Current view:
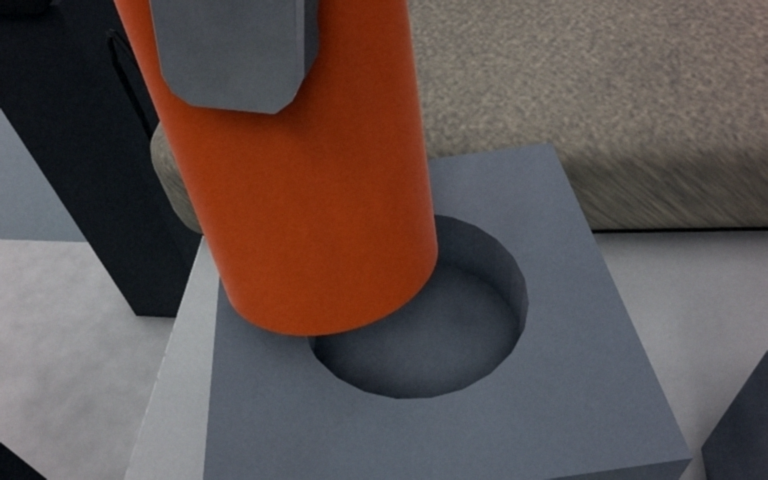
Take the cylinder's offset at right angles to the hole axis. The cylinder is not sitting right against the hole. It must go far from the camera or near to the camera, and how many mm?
Near to the camera, by 6.7 mm.
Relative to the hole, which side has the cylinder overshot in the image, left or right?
Left
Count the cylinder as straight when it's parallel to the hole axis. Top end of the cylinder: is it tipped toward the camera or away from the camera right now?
away
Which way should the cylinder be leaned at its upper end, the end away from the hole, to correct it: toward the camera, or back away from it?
Toward the camera
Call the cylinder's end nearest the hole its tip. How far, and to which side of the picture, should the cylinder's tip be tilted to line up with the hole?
2° to the left
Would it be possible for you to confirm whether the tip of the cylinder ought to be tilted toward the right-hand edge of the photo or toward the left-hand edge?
It ought to be tilted toward the left-hand edge.
